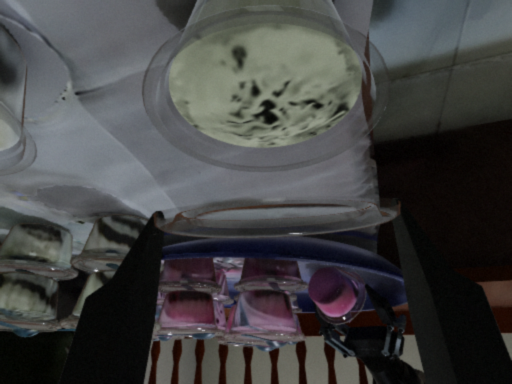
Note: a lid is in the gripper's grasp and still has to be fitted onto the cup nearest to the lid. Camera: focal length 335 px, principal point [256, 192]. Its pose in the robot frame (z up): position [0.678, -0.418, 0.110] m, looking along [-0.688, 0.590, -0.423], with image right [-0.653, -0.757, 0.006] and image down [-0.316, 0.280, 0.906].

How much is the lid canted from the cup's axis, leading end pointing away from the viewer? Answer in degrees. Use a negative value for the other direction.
-27

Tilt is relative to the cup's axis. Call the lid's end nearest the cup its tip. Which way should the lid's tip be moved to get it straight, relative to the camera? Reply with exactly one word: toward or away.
away
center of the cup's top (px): [265, 116]
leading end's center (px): [274, 204]
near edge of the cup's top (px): [260, 6]
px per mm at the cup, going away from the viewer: 1.9

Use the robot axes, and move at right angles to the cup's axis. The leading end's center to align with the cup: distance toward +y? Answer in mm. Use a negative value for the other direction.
-8

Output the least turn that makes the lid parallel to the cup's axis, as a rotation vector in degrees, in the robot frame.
[15, 23, 0]

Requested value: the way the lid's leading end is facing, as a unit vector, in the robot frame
[0.38, -0.26, -0.89]

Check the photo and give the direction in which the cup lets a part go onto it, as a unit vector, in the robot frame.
[0.00, 0.00, -1.00]
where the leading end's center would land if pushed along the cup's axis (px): [272, 143]

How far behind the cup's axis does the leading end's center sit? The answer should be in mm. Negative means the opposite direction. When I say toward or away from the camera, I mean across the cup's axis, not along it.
16

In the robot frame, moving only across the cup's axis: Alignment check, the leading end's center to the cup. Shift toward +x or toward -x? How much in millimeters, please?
14 mm +x
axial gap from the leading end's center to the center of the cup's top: 26 mm

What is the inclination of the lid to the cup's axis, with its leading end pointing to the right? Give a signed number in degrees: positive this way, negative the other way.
-2

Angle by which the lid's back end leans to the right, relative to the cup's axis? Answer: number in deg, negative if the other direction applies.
2
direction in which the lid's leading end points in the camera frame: [-0.06, -1.00, -0.04]
